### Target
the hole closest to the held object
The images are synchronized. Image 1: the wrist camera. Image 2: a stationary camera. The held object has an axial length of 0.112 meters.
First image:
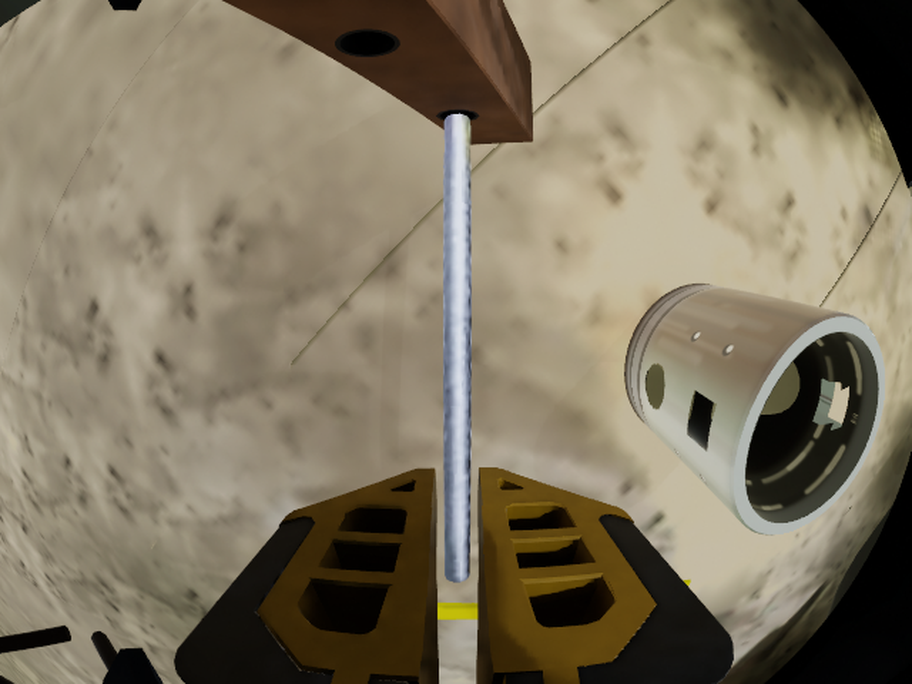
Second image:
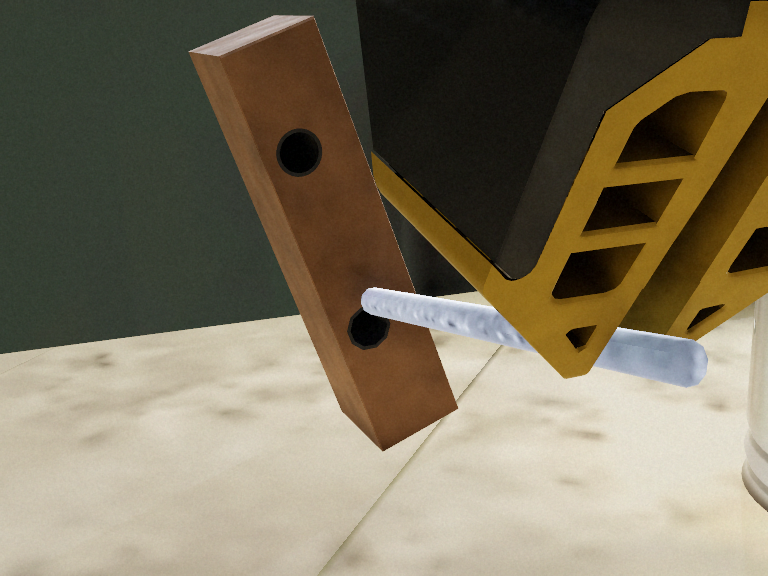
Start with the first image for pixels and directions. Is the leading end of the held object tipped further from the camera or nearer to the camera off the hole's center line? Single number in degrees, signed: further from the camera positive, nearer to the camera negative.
11
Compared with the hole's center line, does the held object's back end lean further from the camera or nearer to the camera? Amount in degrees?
11° nearer
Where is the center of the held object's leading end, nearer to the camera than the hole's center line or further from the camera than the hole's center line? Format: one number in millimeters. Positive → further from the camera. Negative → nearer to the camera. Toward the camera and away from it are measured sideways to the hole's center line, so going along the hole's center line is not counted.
-7.6
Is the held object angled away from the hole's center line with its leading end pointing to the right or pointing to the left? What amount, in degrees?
0°
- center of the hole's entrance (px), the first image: [457, 115]
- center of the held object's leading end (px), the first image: [457, 118]
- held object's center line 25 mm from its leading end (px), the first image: [457, 216]
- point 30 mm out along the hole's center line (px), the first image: [458, 229]
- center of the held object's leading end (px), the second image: [372, 300]
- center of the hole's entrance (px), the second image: [368, 327]
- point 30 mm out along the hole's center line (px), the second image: [423, 367]
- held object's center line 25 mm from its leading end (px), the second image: [416, 309]
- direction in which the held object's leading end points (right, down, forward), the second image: [-0.38, -0.06, 0.92]
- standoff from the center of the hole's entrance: 3.1 mm
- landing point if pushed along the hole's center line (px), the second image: [367, 297]
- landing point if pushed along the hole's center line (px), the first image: [457, 106]
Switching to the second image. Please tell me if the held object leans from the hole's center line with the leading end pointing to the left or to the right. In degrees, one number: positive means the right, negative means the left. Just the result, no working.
0
